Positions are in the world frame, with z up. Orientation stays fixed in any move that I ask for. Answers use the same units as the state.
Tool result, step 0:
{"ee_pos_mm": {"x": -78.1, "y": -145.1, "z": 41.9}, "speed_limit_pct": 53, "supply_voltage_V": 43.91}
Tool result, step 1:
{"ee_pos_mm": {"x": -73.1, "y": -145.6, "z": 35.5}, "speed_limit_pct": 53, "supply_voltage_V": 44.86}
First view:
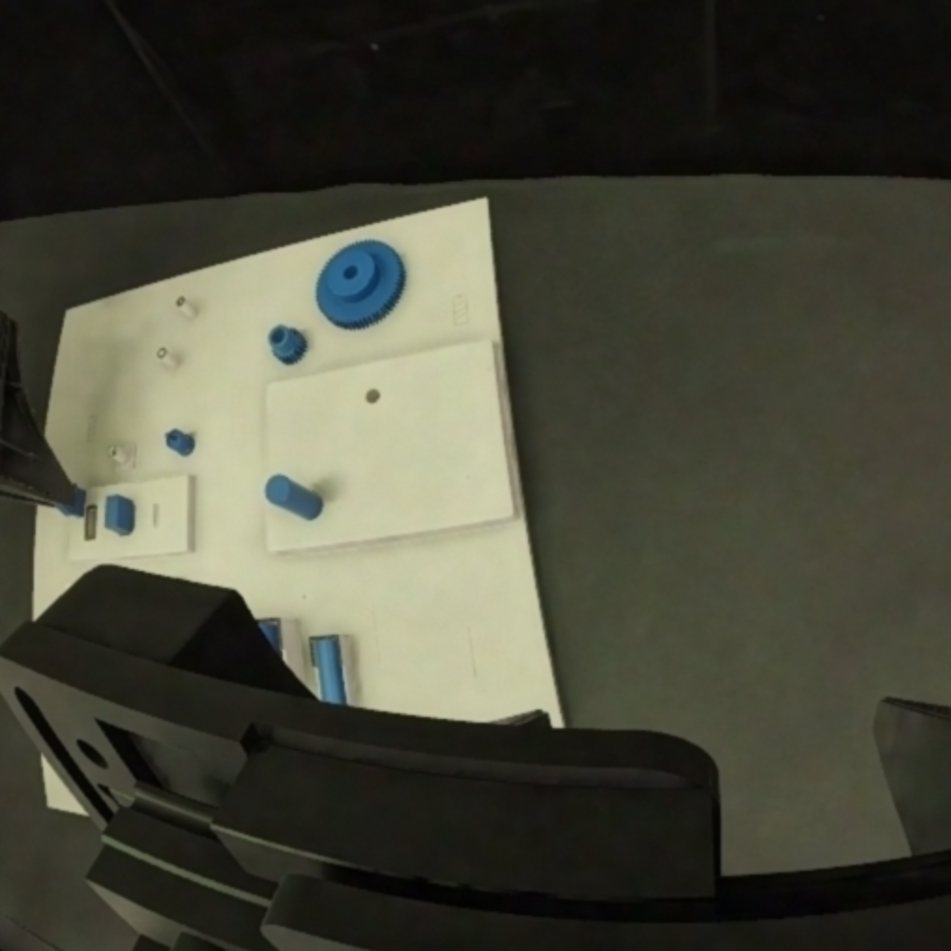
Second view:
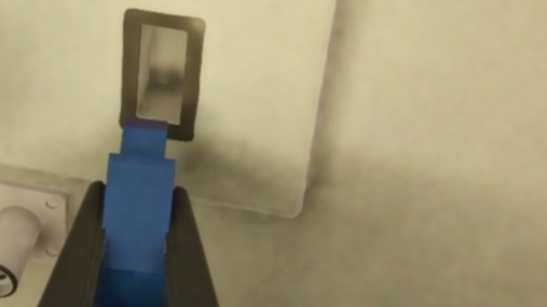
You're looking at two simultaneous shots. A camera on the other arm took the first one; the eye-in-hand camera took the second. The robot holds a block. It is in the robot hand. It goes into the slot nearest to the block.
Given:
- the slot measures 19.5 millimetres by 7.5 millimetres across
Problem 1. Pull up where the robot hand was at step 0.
{"x": -78.1, "y": -145.1, "z": 41.9}
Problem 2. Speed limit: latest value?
53%
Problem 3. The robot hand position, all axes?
{"x": -73.1, "y": -145.6, "z": 35.5}
